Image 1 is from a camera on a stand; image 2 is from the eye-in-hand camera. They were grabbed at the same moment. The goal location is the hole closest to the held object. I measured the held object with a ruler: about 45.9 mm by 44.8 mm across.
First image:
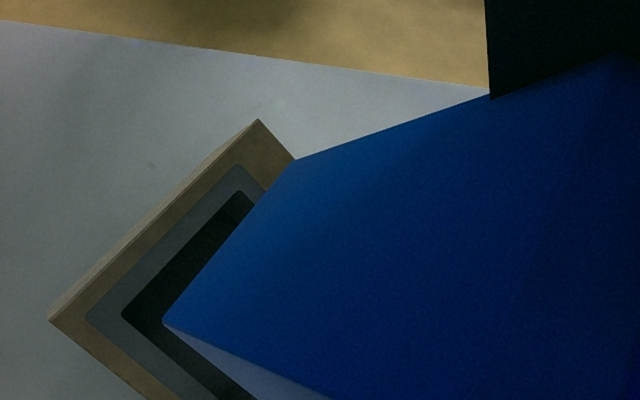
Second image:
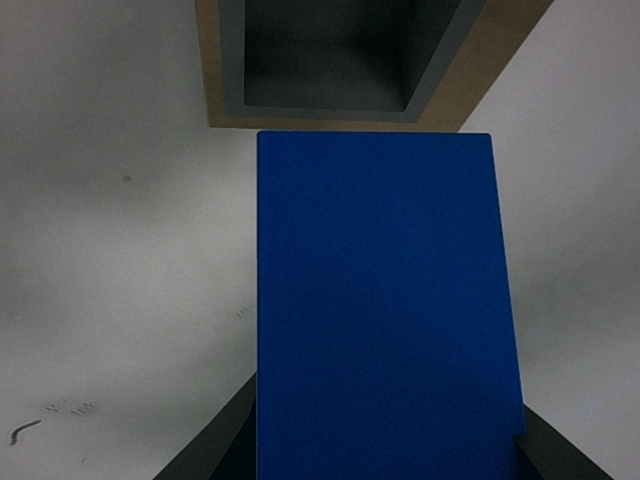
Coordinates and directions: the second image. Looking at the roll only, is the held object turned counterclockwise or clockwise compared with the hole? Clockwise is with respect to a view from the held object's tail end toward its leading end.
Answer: counterclockwise

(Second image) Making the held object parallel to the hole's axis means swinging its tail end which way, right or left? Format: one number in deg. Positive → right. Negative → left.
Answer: 1

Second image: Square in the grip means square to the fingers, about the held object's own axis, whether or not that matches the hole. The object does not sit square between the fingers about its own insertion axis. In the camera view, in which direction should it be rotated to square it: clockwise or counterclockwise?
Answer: Counterclockwise

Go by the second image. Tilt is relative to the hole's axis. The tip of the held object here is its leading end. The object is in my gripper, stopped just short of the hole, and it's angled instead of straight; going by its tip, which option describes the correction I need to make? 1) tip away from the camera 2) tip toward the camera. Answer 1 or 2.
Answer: 1
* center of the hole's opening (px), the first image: (244, 303)
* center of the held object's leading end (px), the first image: (304, 299)
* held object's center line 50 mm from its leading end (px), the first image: (495, 327)
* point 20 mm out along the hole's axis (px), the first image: (274, 306)
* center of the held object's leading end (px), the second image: (358, 176)
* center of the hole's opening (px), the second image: (339, 57)
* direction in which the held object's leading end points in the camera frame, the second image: [-0.03, -0.96, 0.26]
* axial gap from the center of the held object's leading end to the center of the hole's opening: 31.7 mm
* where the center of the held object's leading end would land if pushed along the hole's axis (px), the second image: (350, 57)
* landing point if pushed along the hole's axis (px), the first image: (250, 294)

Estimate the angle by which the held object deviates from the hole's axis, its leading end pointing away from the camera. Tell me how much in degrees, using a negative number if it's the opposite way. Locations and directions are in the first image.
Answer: -3

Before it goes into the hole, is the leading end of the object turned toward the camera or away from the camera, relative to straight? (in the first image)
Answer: toward
